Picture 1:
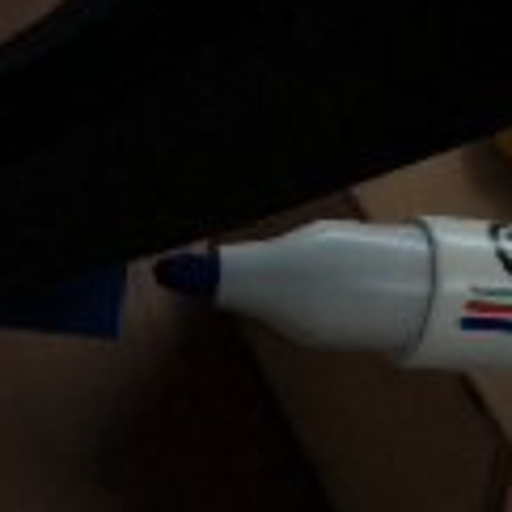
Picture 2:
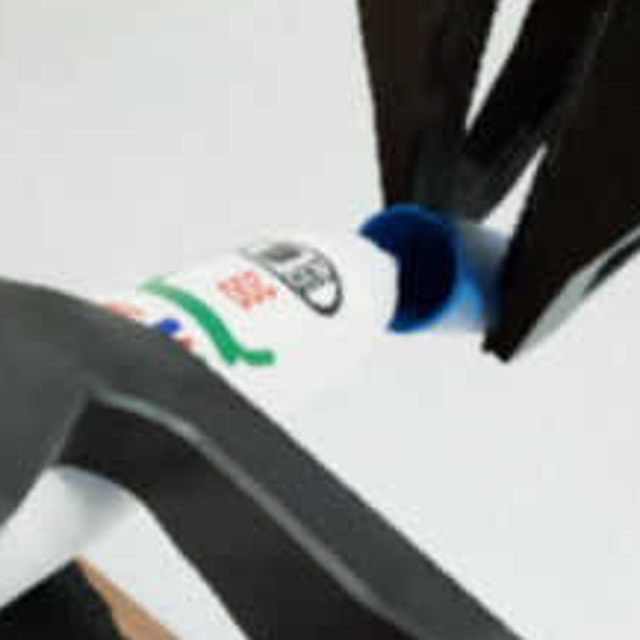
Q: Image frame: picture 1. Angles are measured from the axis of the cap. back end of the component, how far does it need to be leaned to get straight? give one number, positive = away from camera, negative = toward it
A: -13°
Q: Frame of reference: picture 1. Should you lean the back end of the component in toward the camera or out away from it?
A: toward
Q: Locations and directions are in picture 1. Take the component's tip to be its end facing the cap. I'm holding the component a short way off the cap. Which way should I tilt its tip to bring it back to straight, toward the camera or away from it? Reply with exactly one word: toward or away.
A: away
